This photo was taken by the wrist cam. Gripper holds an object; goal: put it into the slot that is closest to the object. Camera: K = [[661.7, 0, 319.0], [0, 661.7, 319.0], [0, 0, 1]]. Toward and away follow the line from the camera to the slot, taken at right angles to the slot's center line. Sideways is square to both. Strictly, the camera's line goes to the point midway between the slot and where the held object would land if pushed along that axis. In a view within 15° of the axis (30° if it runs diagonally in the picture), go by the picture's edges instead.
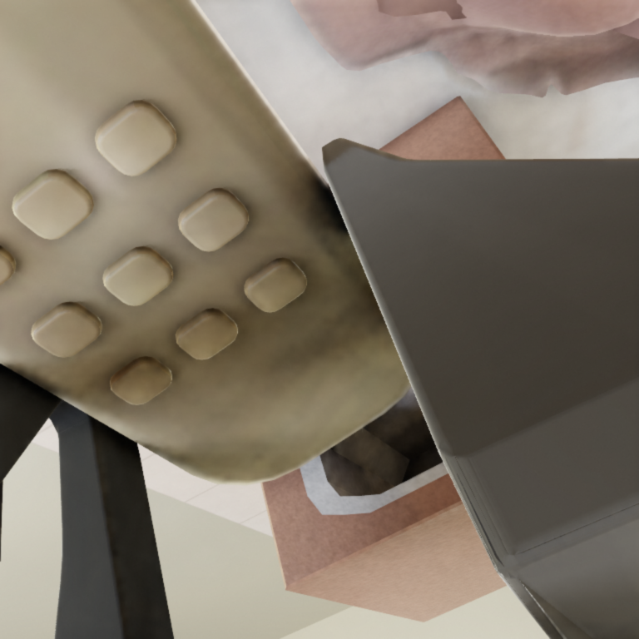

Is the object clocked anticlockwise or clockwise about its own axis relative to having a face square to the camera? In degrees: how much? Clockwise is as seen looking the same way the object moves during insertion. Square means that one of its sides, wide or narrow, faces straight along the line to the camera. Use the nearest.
21° clockwise

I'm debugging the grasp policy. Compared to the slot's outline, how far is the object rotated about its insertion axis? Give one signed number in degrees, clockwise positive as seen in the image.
-6°

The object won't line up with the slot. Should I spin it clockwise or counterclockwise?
Spin it 6° clockwise.

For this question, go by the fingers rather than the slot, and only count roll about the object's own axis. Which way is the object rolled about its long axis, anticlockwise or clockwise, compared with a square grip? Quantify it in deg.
5° anticlockwise

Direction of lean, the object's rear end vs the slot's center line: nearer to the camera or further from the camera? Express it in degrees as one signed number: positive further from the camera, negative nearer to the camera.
7

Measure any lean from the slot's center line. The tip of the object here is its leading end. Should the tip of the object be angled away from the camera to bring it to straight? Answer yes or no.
yes

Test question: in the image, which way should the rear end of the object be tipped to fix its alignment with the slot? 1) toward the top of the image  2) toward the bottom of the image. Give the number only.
2

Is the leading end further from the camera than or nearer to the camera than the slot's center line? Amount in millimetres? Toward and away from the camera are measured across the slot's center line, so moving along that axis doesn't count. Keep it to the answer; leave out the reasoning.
6.3 mm further
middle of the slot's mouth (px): (427, 406)
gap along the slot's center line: 12.2 mm
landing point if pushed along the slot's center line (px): (367, 436)
